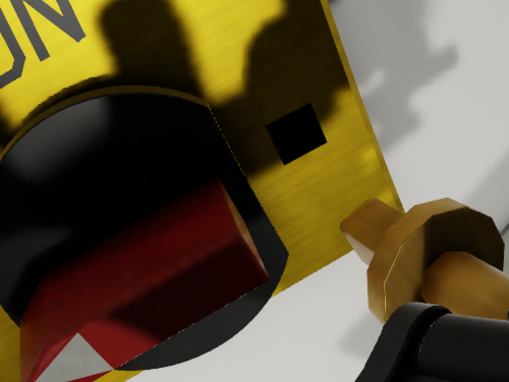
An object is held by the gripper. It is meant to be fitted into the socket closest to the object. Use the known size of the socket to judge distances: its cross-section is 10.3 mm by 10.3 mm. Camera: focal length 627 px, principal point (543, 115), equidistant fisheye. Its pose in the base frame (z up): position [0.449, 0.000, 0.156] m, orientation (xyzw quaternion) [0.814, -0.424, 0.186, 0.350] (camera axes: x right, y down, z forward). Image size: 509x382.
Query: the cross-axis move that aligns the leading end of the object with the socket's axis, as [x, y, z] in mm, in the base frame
[0.6, 1.9, 0.0]
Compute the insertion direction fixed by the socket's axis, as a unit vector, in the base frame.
[0.00, 0.00, -1.00]
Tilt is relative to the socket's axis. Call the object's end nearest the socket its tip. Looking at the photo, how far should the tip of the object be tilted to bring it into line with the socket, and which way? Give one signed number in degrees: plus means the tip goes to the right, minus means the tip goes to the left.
12°
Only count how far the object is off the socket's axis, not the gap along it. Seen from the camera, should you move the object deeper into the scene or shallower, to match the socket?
Shallower
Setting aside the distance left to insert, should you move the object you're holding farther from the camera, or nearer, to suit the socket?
Nearer
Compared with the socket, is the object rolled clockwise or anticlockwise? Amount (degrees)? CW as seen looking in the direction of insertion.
5° anticlockwise
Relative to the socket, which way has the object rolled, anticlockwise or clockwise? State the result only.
anticlockwise
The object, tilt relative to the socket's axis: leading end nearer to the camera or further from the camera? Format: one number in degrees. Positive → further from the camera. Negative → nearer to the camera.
+7
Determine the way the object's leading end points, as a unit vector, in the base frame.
[-0.24, -0.01, -0.97]
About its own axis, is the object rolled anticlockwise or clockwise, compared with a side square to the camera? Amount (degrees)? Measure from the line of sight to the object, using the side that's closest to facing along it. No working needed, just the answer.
19° clockwise
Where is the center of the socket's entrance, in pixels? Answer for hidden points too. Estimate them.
(296, 134)
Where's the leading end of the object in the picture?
(361, 224)
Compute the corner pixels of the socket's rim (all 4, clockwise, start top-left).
(268, 126), (309, 105), (324, 141), (285, 162)
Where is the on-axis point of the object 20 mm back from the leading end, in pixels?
(422, 264)
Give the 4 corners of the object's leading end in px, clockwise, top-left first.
(335, 223), (367, 195), (385, 225), (355, 252)
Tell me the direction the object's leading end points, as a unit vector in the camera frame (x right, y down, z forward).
[-0.72, -0.20, 0.67]
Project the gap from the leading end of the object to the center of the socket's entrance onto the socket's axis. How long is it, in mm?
36.0 mm
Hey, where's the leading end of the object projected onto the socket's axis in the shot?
(355, 219)
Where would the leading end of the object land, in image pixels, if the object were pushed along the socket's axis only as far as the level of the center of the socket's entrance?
(302, 139)
